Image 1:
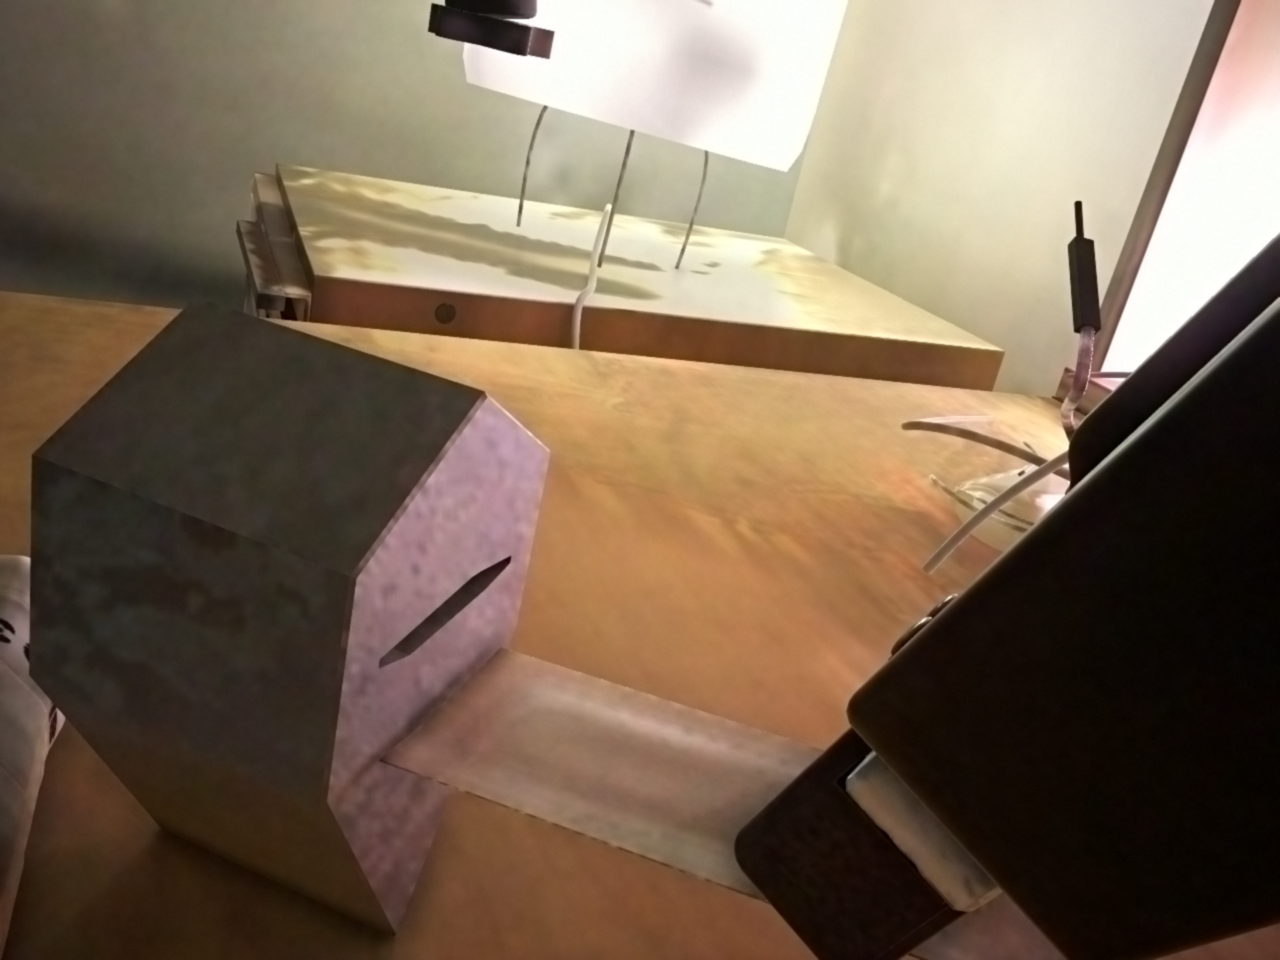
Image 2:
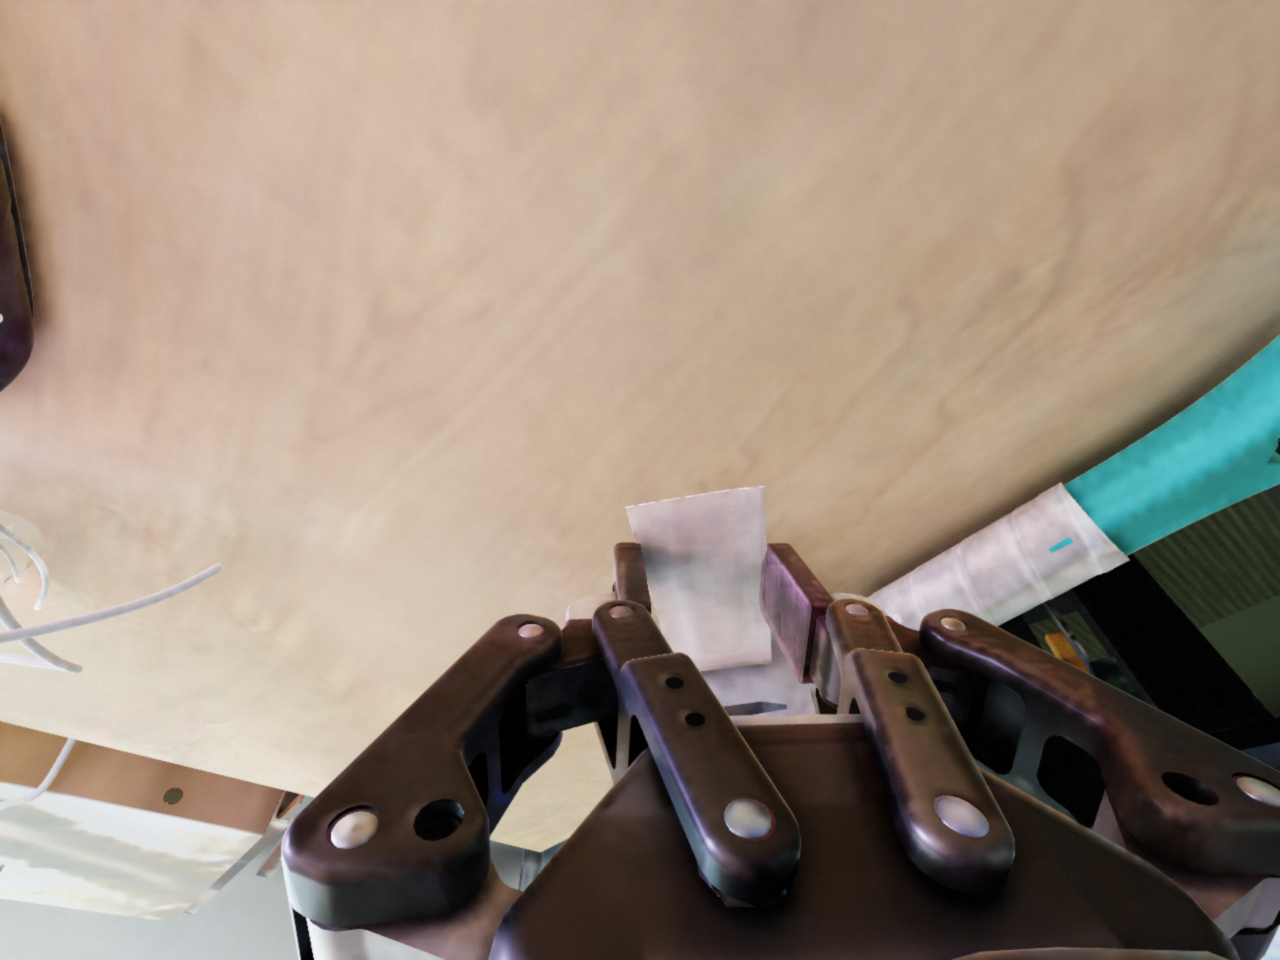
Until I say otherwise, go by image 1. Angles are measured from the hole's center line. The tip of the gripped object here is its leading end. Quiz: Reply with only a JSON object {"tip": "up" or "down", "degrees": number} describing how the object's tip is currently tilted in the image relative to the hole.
{"tip": "down", "degrees": 3}
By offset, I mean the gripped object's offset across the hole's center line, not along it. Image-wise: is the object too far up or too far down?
Too far down
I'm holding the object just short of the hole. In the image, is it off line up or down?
down
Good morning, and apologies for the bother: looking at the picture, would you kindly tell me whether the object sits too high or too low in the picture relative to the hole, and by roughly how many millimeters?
Too low, by 13 mm
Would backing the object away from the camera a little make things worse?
Yes
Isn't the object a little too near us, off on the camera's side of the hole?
No
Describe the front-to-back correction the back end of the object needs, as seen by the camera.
Leaning away from the camera
